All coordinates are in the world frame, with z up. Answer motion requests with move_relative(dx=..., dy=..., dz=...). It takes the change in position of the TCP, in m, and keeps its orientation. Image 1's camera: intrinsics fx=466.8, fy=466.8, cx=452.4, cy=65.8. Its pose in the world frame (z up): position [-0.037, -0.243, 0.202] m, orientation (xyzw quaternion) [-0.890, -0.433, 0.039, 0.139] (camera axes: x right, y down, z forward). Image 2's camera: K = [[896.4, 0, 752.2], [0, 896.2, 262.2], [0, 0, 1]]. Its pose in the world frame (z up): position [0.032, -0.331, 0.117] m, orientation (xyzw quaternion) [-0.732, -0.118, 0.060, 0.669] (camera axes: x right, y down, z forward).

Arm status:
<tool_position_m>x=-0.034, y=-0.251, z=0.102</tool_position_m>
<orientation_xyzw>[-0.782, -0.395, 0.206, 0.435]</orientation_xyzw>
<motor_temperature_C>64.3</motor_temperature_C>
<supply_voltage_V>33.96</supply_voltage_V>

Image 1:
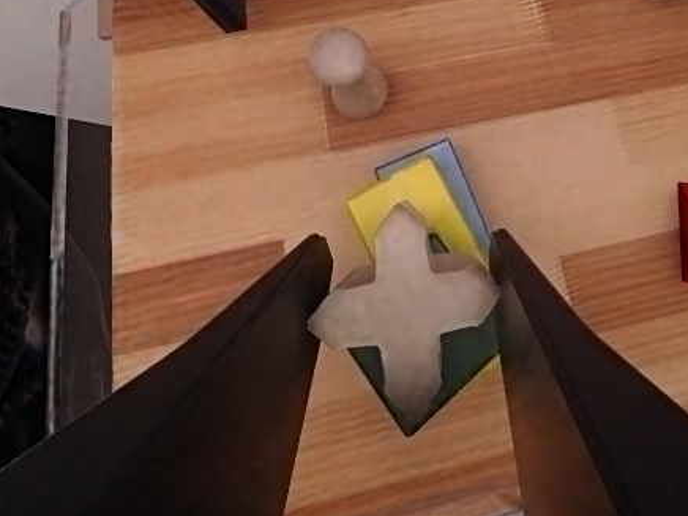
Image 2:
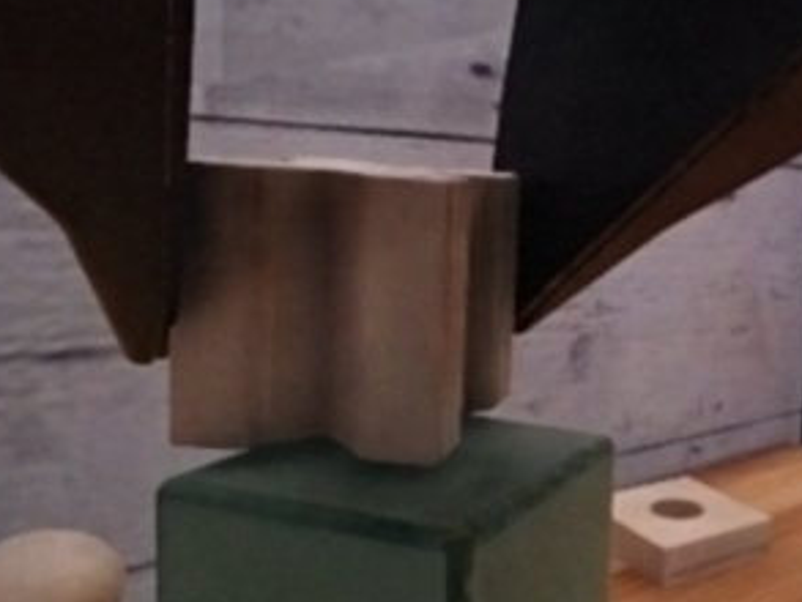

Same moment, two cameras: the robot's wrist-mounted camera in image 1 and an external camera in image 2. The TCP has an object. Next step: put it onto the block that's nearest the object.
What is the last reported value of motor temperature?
64.3 C
